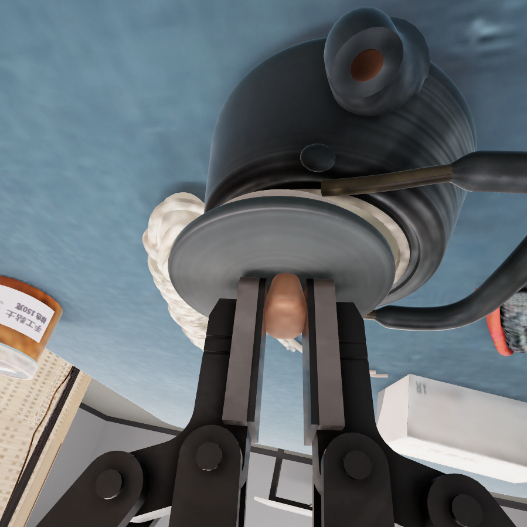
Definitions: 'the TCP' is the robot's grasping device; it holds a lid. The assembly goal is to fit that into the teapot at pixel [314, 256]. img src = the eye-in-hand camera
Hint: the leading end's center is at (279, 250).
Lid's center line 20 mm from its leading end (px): (277, 309)
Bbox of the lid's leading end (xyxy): [198, 188, 364, 294]
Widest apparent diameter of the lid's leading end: 167 px
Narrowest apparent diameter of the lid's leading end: 106 px
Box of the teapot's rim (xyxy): [236, 198, 398, 298]
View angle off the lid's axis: 51°
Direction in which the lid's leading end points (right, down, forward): [0.07, -0.85, 0.52]
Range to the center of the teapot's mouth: 13.2 cm
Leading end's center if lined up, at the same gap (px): (309, 282)
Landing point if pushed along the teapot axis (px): (286, 223)
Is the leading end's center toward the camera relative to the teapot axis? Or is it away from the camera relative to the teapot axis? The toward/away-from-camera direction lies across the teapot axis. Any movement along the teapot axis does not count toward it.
Toward
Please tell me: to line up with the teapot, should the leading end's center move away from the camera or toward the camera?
Away
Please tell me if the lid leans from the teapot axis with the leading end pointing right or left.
Left
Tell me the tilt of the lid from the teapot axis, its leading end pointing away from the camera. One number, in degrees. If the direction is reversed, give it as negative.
2
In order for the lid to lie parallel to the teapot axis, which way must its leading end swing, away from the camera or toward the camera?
Toward
